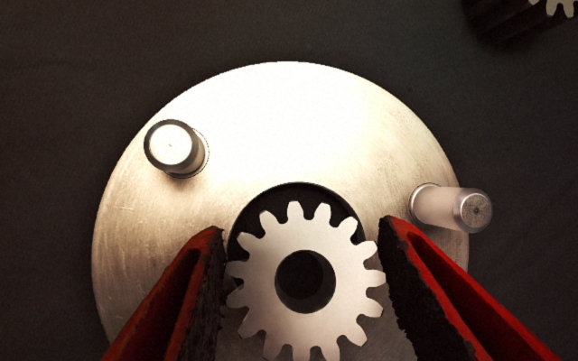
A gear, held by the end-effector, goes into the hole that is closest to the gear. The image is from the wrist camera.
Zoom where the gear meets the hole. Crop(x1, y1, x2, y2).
crop(150, 101, 410, 361)
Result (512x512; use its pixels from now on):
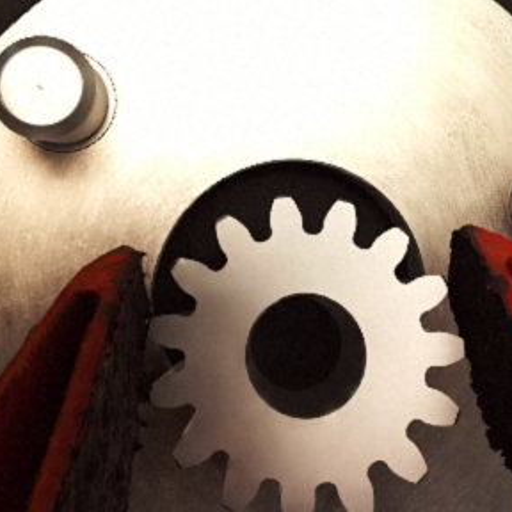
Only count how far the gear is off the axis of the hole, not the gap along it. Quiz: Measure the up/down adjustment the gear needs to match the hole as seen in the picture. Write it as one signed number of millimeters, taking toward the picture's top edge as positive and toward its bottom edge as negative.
+5 mm
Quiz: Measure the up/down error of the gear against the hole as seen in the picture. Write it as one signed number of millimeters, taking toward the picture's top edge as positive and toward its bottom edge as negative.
-5 mm
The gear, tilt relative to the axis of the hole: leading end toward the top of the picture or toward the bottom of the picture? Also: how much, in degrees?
Down, 12°
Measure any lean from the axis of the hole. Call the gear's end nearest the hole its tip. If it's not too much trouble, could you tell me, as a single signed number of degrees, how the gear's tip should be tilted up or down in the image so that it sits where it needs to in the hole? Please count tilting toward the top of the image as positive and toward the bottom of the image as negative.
+12°
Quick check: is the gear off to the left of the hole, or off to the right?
It's off to the left.
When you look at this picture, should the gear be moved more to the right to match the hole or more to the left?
right
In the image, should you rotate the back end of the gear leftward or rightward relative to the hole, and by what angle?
Rightward, 9°
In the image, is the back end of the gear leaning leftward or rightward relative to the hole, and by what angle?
Leftward, 9°
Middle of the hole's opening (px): (293,299)
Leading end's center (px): (295,342)
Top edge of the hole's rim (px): (293,160)
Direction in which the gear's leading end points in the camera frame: [-0.02, 0.20, 0.98]
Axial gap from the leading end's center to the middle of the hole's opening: 10 mm
